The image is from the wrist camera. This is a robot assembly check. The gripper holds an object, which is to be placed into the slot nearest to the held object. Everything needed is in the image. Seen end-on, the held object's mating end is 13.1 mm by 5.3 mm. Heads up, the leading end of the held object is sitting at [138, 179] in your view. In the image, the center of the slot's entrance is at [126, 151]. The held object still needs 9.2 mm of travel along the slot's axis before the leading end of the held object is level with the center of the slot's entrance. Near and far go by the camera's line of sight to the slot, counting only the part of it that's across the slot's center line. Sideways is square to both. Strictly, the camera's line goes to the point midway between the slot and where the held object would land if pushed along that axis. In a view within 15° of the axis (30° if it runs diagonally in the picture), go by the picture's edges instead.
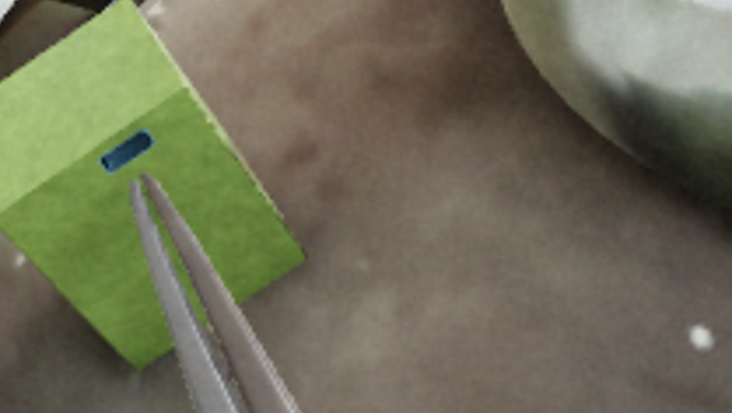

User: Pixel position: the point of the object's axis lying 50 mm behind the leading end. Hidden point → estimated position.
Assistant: [214, 340]

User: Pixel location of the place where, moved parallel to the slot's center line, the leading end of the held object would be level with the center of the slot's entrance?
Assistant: [128, 157]

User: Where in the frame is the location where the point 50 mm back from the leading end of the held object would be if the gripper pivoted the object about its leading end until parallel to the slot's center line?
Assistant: [209, 329]

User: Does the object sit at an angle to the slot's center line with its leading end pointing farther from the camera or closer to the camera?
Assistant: closer

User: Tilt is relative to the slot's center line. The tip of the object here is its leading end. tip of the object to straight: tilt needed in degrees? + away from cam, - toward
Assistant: +4.5°

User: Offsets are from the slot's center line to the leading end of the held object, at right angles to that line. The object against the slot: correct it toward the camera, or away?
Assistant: toward the camera

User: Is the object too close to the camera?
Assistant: No.

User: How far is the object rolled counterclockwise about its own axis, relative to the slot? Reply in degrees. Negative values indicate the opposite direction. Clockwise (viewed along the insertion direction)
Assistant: 1.7
